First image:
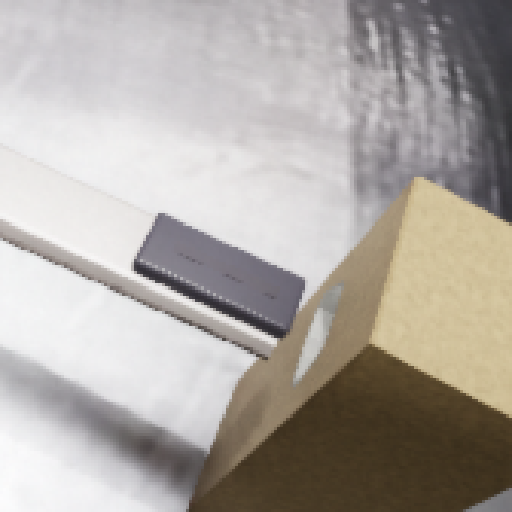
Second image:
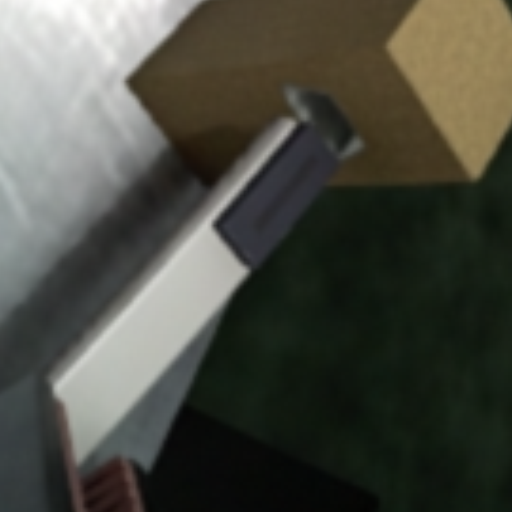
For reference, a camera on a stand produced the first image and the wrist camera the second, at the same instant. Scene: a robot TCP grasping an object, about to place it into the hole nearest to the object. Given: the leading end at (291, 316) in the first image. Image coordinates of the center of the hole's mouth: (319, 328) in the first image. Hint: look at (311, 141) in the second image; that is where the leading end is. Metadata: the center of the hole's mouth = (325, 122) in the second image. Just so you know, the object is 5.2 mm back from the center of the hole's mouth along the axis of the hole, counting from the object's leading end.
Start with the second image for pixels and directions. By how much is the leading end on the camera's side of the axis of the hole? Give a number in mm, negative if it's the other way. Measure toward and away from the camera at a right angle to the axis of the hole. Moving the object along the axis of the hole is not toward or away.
-0.3
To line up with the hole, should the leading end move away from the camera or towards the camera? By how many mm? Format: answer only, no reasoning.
0.3 mm towards
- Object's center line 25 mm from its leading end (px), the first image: (158, 254)
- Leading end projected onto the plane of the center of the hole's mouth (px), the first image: (318, 330)
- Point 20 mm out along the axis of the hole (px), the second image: (269, 194)
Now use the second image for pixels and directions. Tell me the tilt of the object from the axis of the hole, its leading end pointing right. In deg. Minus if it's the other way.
2
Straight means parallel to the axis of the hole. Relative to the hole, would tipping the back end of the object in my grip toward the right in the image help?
Yes
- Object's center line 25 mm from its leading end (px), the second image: (233, 234)
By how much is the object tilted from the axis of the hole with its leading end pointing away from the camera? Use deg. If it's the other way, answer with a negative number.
-4
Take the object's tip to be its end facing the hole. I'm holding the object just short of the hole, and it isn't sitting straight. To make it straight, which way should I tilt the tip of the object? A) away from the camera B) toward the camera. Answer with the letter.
A
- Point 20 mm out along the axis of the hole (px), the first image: (216, 274)
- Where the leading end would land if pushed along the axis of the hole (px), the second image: (325, 123)
